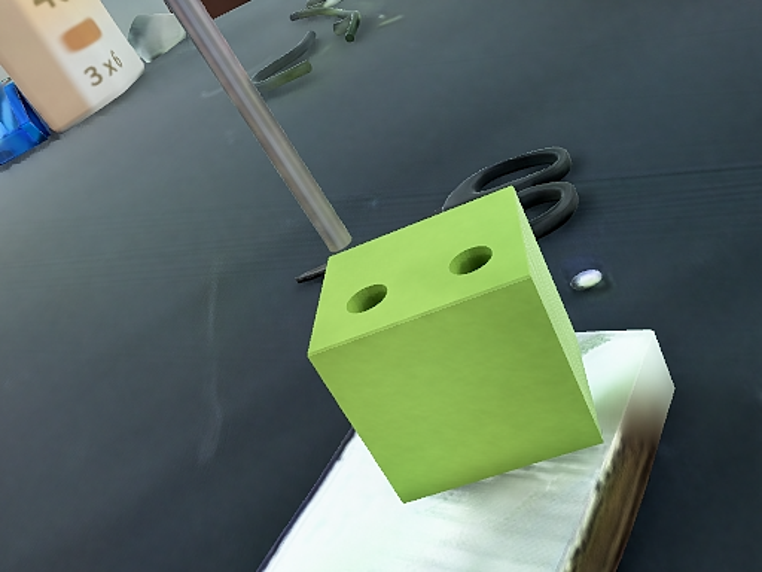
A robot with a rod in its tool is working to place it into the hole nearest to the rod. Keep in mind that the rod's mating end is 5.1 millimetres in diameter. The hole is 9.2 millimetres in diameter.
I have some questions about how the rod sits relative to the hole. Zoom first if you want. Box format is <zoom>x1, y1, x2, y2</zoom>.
<zoom>230, 110, 450, 330</zoom>
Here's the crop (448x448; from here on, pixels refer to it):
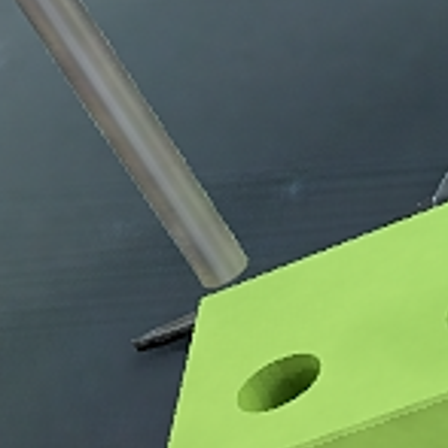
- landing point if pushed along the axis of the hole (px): [277, 362]

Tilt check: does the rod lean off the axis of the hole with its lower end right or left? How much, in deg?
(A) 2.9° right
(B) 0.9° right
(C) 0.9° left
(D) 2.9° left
A
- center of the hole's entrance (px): [278, 382]
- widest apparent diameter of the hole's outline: 94 px
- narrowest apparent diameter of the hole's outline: 44 px
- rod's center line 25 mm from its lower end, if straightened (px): [98, 50]
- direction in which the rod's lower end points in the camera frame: [0.48, 0.76, 0.44]
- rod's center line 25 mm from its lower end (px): [85, 56]
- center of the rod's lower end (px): [226, 273]

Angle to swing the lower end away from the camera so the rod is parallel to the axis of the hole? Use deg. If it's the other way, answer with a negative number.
1.6
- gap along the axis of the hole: 11 mm

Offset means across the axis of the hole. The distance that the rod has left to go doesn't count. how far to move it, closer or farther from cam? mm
closer, 4 mm
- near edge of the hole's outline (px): [289, 402]
